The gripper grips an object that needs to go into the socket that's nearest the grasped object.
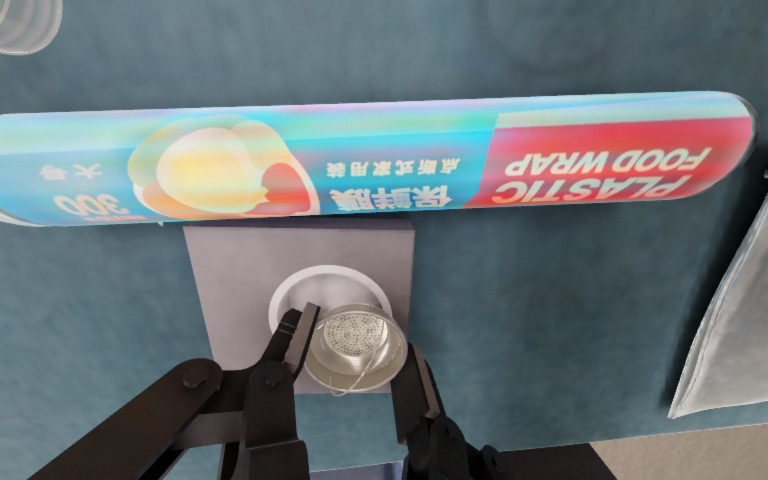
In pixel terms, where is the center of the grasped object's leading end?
(356, 332)

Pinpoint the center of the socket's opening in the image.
(331, 321)

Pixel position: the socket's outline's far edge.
(323, 363)

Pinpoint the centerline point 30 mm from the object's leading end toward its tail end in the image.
(354, 383)

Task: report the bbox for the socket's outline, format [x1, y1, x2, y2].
[277, 273, 384, 363]

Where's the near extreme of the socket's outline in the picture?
(340, 274)

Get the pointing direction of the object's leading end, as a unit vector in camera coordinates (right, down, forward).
[-0.08, -0.35, 0.93]

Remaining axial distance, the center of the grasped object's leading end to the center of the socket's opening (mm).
1.4 mm

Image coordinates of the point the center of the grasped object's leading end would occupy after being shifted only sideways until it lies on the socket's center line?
(330, 323)

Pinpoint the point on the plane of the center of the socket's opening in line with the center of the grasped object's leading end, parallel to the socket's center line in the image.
(356, 330)

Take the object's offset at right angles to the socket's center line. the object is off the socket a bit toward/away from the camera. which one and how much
away, 3.3 mm

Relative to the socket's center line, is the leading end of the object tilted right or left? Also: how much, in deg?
left, 3°

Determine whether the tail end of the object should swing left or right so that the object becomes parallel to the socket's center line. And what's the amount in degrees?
left, 3°

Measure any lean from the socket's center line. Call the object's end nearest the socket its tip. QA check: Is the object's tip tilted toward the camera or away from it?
The tip is tilted 2° toward the camera.

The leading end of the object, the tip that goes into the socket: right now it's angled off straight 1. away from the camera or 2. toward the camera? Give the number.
2

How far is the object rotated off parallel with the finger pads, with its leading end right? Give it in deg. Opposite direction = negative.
-1
